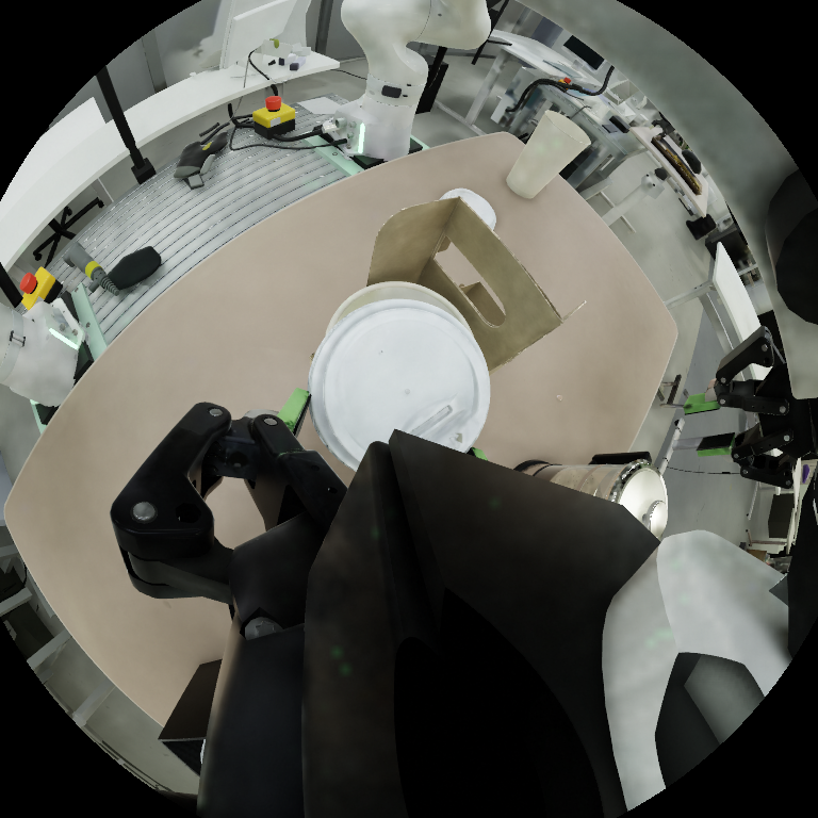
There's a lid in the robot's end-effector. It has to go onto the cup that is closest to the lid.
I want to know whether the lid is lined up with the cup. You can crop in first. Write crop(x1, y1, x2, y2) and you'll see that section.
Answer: crop(230, 140, 610, 520)
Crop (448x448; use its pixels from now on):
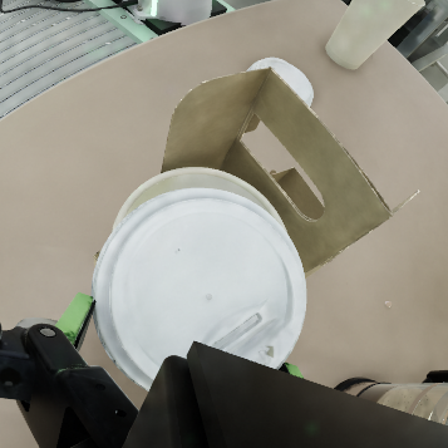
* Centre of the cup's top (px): [207, 249]
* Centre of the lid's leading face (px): [203, 296]
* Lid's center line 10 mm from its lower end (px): [208, 296]
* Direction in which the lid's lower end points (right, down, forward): [-0.23, -0.06, 0.97]
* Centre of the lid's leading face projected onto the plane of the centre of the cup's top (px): [198, 301]

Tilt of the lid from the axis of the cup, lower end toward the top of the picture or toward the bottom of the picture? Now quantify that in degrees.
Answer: 12 deg up

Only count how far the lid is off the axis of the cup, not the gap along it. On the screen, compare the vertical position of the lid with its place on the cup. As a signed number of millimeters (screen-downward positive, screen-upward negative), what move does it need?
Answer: -25 mm

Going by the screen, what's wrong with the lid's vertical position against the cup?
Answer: It's low

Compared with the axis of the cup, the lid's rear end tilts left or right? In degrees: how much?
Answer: 0 deg

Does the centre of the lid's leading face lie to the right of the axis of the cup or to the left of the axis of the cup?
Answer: Left
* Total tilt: 12 deg
